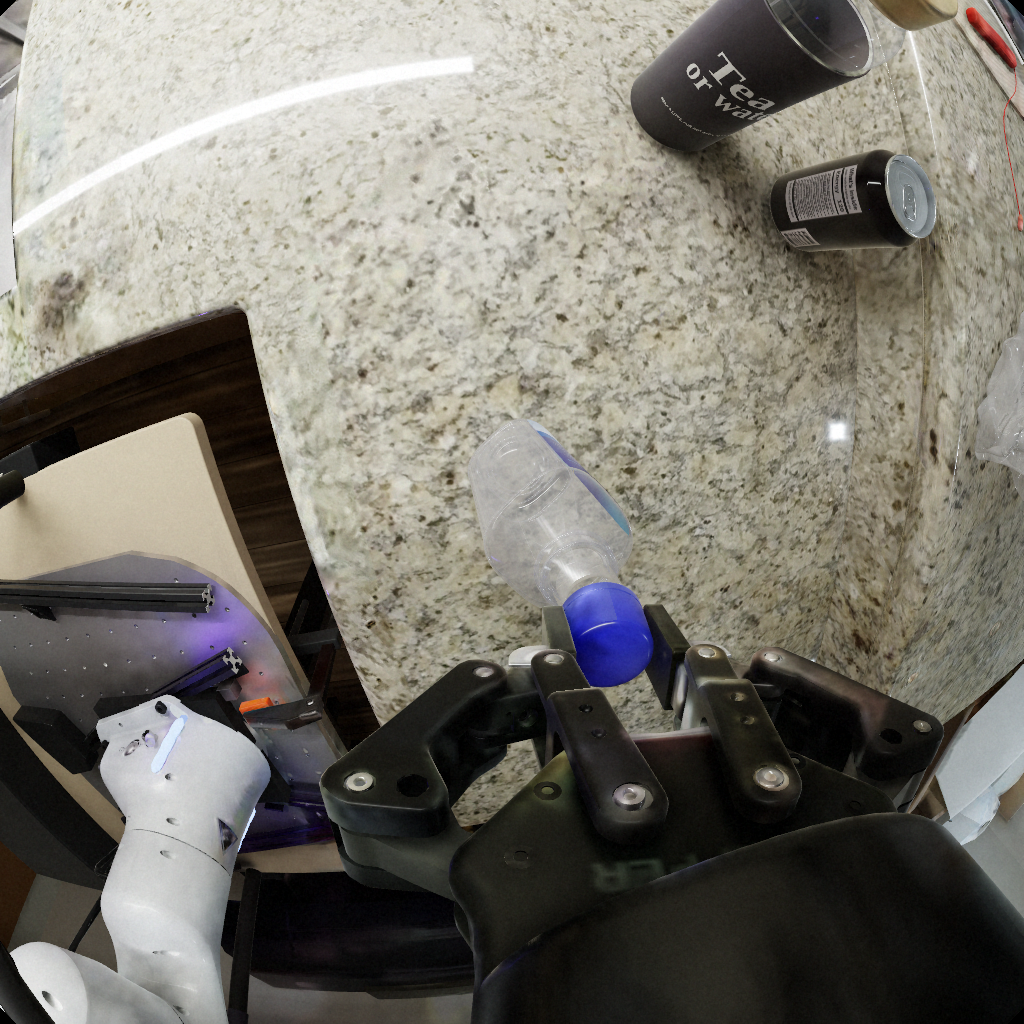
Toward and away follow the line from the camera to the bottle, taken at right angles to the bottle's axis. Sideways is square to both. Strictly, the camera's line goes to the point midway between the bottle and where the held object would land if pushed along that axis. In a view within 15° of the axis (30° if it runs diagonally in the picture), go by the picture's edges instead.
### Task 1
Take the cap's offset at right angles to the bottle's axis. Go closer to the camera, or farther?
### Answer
Closer.

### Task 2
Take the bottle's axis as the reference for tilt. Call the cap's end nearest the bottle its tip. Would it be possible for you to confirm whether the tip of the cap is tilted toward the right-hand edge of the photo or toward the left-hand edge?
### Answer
It is tilted toward the right-hand edge.

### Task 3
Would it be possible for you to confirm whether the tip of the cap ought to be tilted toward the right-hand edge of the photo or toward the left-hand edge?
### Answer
It ought to be tilted toward the left-hand edge.
